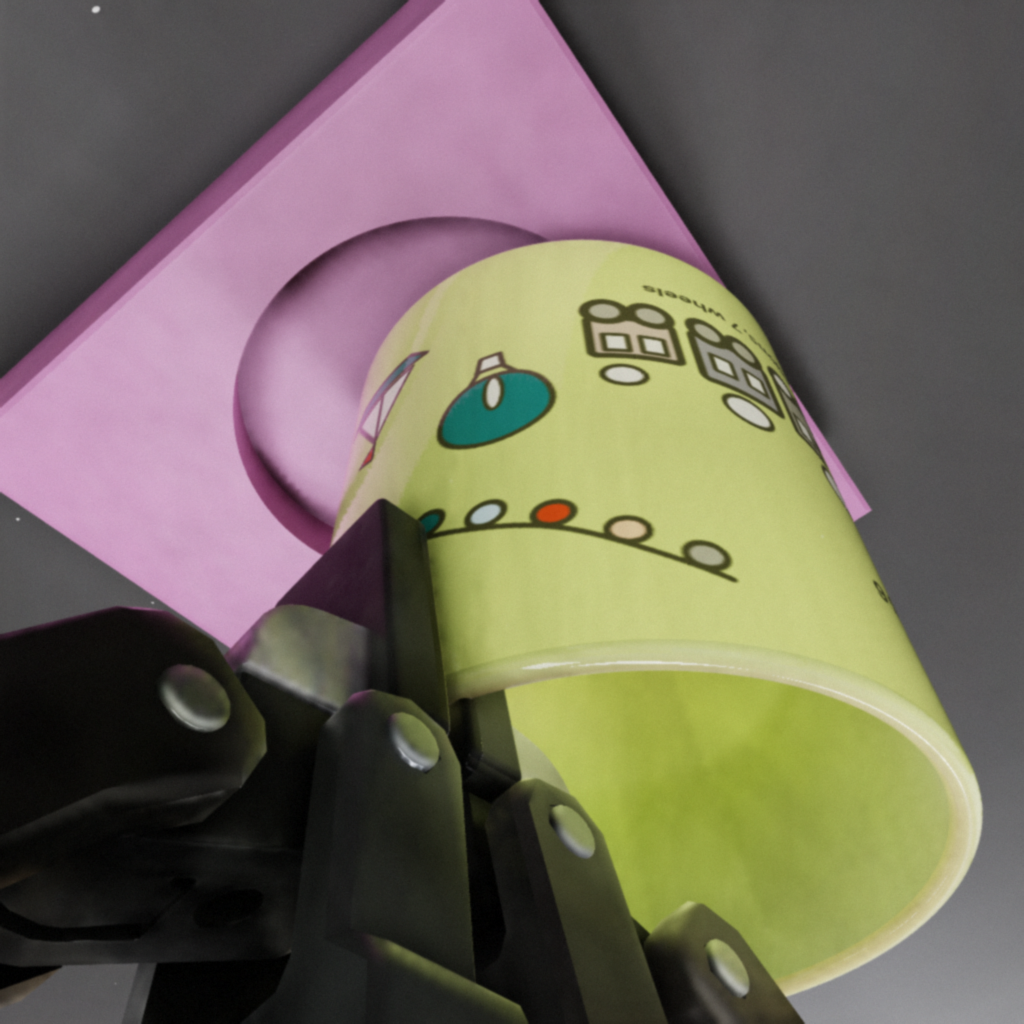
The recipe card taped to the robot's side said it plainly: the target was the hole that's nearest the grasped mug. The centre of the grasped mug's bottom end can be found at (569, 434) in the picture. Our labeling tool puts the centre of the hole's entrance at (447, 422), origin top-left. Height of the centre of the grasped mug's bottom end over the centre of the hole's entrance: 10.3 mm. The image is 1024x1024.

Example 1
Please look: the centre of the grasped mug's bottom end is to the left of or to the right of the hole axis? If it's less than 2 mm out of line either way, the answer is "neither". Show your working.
Leading end at (569, 434), hole at (447, 422)
Gap along the axis ≈ 10.3 mm
Pushed straight in, it lands at (559, 409)
Its miss has a component of 110.9 px to the right
Scale that way ≈ 4.79 px/mm
Offset = 110.9 / 4.79 = 23.2 mm
Answer: Right
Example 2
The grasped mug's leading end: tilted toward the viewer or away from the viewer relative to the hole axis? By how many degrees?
3° toward
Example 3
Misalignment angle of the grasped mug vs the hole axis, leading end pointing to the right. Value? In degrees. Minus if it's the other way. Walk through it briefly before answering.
Leading end at (569, 434)
50 mm back along its center line: (590, 614)
If it were straight, that would be at (637, 592)
The difference has a component of 51.0 px to the left
At about 6.29 px/mm, that's 51.0 / 6.29 = 8.1 mm
Its back end leans asin(8.1 / 50) = 9° that way, so its leading end points to the right
Answer: 9
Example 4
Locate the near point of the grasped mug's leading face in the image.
(516, 244)
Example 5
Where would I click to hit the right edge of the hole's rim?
(644, 359)
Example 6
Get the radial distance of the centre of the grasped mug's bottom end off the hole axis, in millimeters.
23.8
